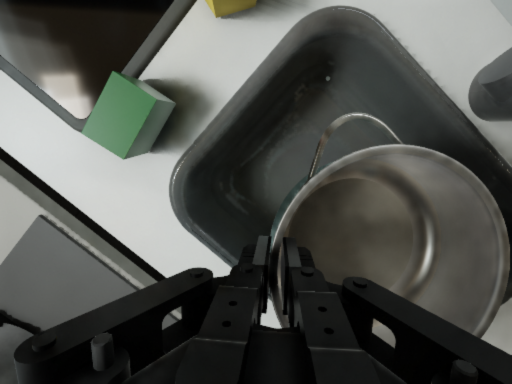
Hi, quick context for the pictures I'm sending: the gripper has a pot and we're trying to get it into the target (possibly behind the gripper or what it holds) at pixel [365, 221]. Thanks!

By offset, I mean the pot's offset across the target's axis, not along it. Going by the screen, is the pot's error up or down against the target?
The error is down on the screen.
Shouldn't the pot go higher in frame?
Yes
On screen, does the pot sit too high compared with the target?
No
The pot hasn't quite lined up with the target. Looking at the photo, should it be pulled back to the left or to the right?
It should be pulled back to the right.
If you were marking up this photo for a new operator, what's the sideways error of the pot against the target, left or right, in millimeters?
Left, 10.8 mm
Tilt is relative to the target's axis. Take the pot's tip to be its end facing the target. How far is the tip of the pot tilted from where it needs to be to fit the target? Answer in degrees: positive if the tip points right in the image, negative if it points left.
-5°
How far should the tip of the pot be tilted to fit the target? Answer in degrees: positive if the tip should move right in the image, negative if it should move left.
+5°
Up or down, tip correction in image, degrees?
Up 8°
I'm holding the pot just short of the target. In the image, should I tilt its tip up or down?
Up
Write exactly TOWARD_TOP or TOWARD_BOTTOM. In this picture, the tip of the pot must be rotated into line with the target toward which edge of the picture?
TOWARD_TOP
